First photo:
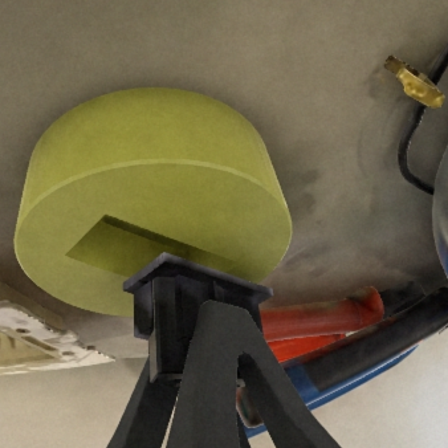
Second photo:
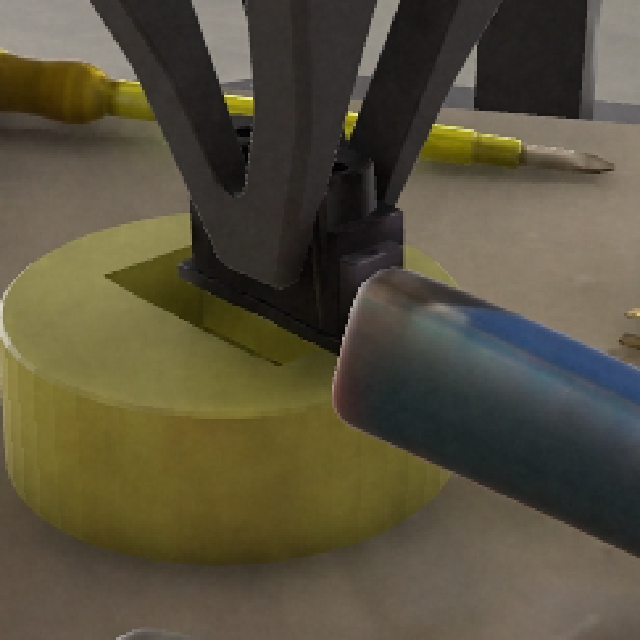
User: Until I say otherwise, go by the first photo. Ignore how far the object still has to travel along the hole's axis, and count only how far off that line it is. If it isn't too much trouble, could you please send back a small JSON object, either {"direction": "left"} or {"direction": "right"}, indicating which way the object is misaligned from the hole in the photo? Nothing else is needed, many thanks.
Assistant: {"direction": "right"}

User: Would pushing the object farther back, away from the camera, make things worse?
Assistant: Yes

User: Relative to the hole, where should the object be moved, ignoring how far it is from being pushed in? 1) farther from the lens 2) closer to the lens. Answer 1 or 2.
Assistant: 2

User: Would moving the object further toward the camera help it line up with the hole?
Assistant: Yes
